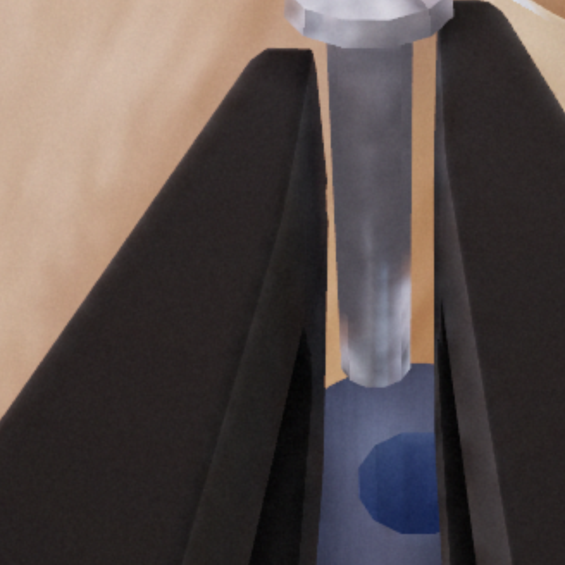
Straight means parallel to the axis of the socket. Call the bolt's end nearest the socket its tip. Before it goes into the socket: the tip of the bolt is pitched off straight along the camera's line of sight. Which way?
Toward the lens
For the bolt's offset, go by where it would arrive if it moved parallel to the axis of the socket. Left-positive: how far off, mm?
3 mm
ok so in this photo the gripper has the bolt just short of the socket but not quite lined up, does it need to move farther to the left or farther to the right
farther to the right
